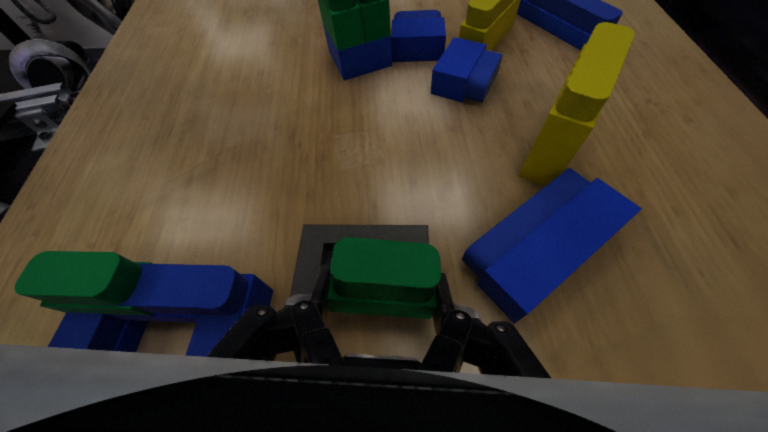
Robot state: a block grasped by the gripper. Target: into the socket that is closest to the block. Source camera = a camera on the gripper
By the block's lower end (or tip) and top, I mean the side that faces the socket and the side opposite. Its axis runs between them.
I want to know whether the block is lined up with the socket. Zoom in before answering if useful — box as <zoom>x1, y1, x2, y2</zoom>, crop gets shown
<zoom>280, 160, 520, 400</zoom>
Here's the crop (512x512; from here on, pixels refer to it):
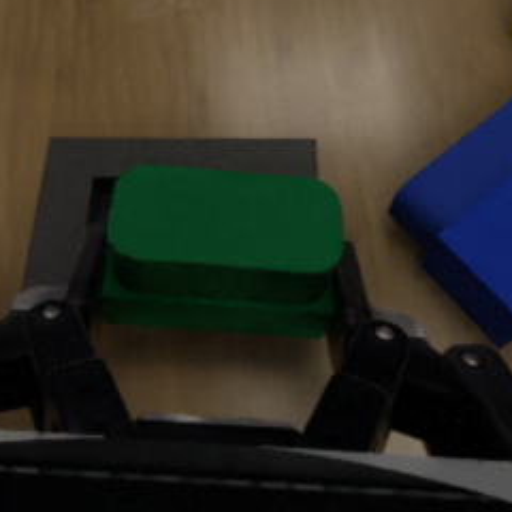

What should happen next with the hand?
Tilt the block's top 9.6 degrees left and 5.4 degrees towards the camera, pivoting on its lower end. Shift the block 5.3 mm left and 24.3 mm away from the camera. Then push it straight in.

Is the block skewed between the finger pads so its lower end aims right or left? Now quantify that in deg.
left, 1.0 degrees

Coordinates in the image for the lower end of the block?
(216, 281)

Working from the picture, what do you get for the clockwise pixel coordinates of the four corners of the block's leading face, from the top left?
(118, 227), (318, 242), (322, 339), (103, 323)

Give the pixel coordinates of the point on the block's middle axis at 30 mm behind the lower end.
(224, 233)

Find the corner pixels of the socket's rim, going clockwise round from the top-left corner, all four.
(93, 177), (281, 178), (281, 273), (79, 269)

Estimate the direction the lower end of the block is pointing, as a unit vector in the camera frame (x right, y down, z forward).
[-0.07, 0.61, 0.79]

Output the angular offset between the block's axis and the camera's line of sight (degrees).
24.5 degrees

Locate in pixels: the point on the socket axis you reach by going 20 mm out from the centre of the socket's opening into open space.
(175, 199)

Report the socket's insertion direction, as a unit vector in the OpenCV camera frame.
[0.06, 0.50, 0.87]

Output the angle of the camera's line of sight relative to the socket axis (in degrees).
22.2 degrees

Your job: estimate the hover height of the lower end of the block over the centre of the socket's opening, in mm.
8.3 mm

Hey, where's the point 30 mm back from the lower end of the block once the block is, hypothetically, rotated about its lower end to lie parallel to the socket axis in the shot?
(208, 247)

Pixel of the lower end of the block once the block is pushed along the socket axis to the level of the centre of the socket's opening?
(218, 288)
